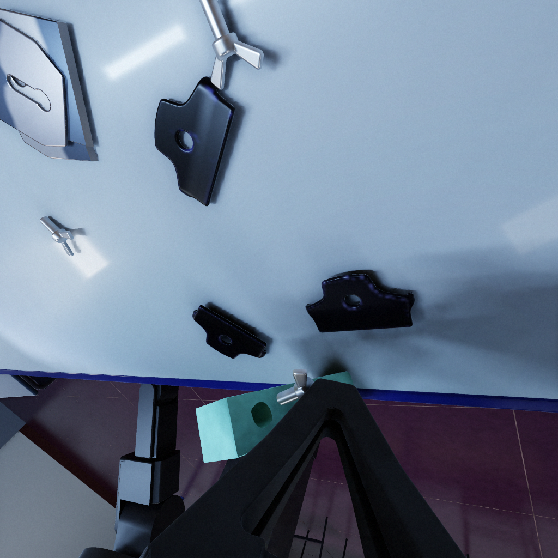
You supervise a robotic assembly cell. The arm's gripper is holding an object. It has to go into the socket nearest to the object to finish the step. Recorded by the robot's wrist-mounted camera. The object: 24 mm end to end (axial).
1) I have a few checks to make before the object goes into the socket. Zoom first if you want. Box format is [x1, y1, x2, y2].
[220, 330, 350, 460]
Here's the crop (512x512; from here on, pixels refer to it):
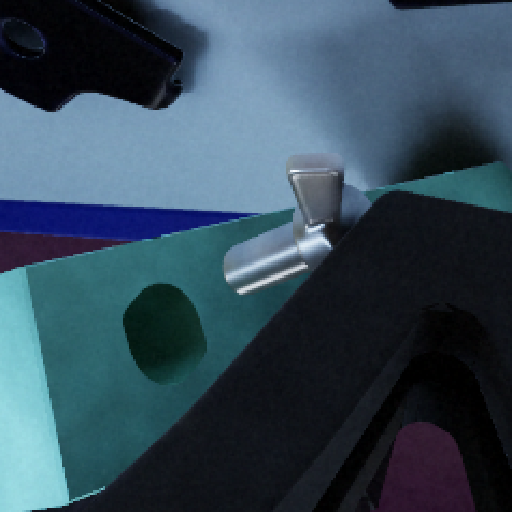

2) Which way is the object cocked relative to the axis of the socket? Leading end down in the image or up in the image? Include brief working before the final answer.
Leading end at (237,272)
20 mm back along its center line: (382,212)
If it were straight, that would be at (380,229)
The difference has a component of 15.9 px up in the image
At about 11.62 px/mm, that's 15.9 / 11.62 = 1.4 mm
Its tail end leans asin(1.4 / 20) = 4° that way, so its leading end points down in the image
Final answer: Down

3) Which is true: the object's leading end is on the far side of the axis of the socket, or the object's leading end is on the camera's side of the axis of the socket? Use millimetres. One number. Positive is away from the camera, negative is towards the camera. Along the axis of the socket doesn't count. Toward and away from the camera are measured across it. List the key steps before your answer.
Leading end at (237,272), socket at (165,332)
Gap along the axis ≈ 10.1 mm
Pushed straight in, it lands at (176,291)
Its miss has a component of 19.7 px away from the camera
Scale that way ≈ 7.49 px/mm
Offset = 19.7 / 7.49 = 2.6 mm
Final answer: 2.6

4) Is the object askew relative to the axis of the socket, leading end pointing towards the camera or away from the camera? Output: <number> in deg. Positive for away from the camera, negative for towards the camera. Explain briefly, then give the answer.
Leading end at (237,272)
20 mm back along its center line: (382,212)
If it were straight, that would be at (380,229)
The difference has a component of 7.1 px away from the camera
At about 7.22 px/mm, that's 7.1 / 7.22 = 1.0 mm
Its tail end leans asin(1.0 / 20) = 3° that way, so its leading end points towards the camera
Final answer: -3

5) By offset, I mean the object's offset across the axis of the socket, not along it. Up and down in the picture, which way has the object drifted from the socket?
Up

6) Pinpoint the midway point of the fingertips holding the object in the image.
(451,236)

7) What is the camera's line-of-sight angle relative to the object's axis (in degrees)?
45

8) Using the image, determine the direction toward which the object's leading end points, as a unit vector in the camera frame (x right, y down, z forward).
[-0.66, 0.49, 0.57]

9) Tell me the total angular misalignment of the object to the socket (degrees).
5
